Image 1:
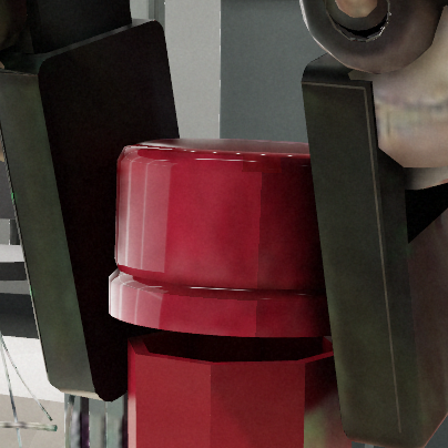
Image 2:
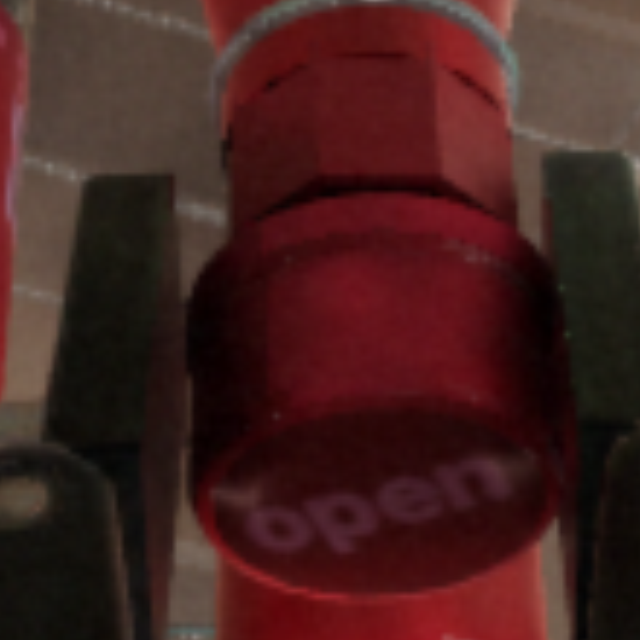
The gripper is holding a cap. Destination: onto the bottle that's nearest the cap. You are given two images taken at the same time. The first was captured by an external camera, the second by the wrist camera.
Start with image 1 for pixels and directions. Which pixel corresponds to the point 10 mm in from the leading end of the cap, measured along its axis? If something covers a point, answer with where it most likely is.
[252, 219]
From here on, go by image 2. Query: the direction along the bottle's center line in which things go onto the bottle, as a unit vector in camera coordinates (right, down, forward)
[-0.08, -0.65, 0.75]
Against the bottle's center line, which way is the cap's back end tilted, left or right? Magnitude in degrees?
1 degree left
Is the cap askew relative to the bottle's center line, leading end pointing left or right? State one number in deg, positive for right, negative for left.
1
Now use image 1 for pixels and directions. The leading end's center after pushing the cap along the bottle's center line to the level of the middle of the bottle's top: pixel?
[248, 341]
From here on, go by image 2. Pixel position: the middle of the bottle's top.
[372, 271]
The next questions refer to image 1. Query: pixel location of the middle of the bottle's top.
[239, 343]
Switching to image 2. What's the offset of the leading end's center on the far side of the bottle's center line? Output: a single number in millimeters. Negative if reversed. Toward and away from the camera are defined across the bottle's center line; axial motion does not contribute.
1.8
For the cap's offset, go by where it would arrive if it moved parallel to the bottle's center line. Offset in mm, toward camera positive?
-1.8 mm
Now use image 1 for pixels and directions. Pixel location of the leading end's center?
[249, 314]
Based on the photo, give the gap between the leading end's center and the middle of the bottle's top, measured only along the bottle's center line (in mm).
2.9
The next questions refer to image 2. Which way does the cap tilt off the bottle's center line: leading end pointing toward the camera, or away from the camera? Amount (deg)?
1 degree toward
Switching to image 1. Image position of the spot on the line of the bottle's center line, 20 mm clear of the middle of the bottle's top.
[241, 150]
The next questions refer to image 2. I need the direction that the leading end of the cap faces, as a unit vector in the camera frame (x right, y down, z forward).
[-0.06, -0.67, 0.74]
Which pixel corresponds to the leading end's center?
[374, 314]
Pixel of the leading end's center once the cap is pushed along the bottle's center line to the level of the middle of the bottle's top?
[372, 285]
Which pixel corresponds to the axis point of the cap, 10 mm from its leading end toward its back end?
[377, 422]
